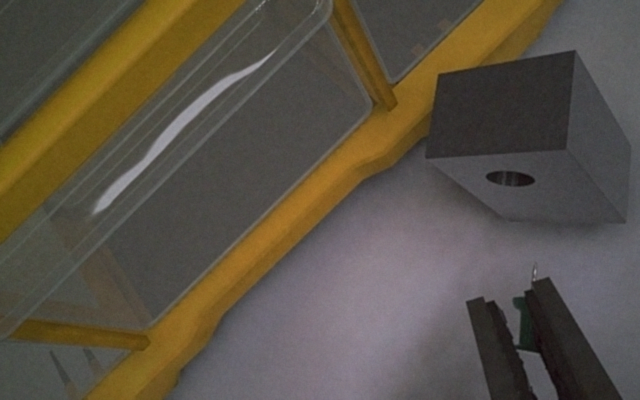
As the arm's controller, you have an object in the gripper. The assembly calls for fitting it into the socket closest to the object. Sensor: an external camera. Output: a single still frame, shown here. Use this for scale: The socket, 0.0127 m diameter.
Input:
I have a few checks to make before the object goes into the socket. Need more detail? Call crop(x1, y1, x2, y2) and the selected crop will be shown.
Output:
crop(360, 120, 640, 400)
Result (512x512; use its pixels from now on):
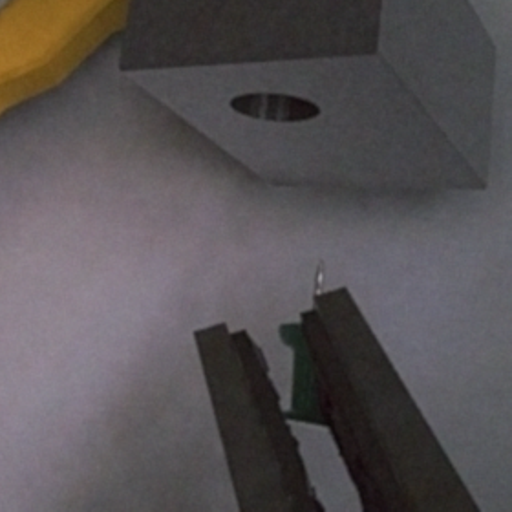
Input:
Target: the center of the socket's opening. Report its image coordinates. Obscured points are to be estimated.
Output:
(274, 107)
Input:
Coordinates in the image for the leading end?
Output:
(321, 259)
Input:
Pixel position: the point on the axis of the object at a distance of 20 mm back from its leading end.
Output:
(305, 409)
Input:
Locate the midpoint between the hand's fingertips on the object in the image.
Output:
(287, 372)
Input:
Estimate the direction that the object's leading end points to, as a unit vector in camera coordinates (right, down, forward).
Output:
[0.20, -0.95, 0.23]
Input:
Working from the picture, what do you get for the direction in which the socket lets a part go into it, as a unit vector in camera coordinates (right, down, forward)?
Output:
[0.20, -0.95, 0.24]
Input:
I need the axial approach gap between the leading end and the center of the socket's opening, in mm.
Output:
22 mm
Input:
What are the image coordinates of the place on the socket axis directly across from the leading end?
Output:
(256, 256)
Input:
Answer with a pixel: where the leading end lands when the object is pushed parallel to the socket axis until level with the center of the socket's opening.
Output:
(337, 103)
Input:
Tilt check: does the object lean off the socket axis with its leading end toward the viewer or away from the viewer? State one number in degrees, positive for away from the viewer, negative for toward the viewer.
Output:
-0.8
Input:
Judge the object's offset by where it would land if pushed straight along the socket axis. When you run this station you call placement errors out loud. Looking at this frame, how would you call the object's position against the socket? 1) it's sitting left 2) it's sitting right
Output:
2
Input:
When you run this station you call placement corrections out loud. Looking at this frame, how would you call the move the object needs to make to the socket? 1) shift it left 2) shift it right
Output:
1
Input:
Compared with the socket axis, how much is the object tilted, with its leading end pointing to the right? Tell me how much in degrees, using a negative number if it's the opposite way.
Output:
+0.3
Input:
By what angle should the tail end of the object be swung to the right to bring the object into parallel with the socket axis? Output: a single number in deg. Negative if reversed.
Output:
+0.3
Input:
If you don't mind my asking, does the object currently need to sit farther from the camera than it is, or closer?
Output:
farther
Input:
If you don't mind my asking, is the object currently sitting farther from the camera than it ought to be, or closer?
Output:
closer
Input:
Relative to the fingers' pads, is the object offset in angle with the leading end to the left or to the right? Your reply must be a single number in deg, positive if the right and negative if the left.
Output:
+26.5
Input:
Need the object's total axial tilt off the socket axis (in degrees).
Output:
0.8°
